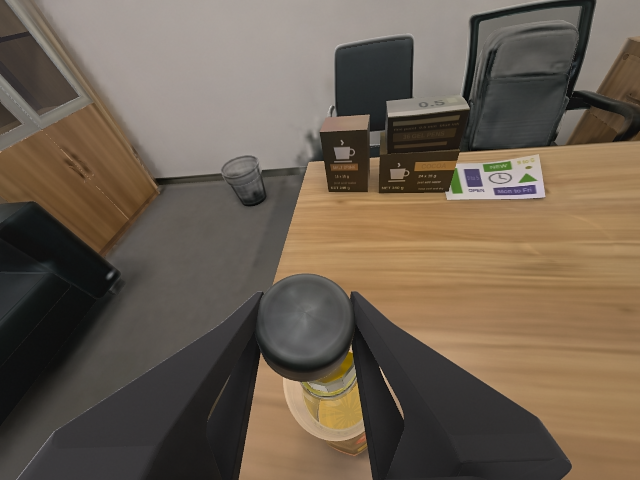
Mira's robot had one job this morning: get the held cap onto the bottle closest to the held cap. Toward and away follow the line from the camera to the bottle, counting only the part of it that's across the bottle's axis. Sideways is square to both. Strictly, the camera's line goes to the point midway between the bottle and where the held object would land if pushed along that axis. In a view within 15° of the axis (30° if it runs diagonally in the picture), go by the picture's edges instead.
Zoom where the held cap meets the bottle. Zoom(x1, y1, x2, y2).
zoom(220, 240, 400, 420)
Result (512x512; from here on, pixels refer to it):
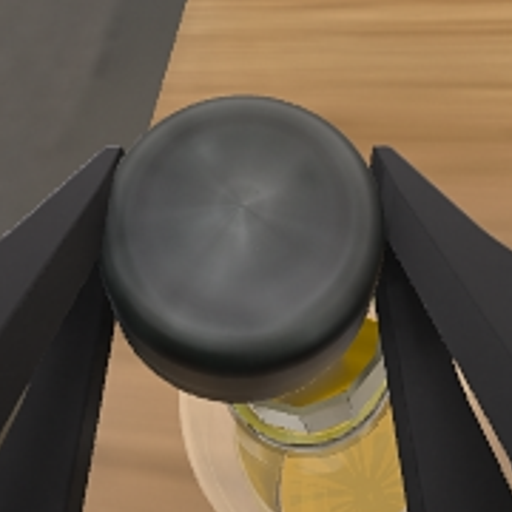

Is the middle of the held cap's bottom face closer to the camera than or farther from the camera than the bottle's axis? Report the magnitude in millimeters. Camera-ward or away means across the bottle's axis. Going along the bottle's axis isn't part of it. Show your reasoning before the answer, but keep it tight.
Bottom at (243, 257), bottle at (298, 313)
Gap along the axis ≈ 35.4 mm
Pushed straight on, it lands at (277, 330)
Its miss has a component of 6.3 px closer to the camera
Scale that way ≈ 5.18 px/mm
Offset = 6.3 / 5.18 = 1.2 mm
Final answer: Closer, 1.2 mm

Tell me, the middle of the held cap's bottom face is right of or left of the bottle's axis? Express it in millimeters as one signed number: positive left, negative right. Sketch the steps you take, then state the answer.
Bottom at (243, 257), bottle at (298, 313)
Gap along the axis ≈ 35.4 mm
Pushed straight on, it lands at (277, 330)
Its miss has a component of 25.7 px left
Scale that way ≈ 5.18 px/mm
Offset = 25.7 / 5.18 = 5.0 mm
Final answer: 5.0

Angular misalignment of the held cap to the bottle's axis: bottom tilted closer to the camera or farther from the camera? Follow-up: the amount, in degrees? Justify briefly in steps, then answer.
Bottom at (243, 257)
10 mm back along its center line: (242, 230)
If it were straight, that would be at (230, 230)
The difference has a component of 5.0 px closer to the camera
At about 6.19 px/mm, that's 5.0 / 6.19 = 0.8 mm
Its rear end leans asin(0.8 / 10) = 5° that way, so its bottom points farther from the camera
Final answer: Farther, 5 degrees

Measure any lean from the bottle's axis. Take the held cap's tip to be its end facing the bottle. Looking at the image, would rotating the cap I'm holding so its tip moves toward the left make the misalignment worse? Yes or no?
Yes

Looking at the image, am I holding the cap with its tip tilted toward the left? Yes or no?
Yes
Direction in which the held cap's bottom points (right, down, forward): [-0.03, 0.67, 0.74]
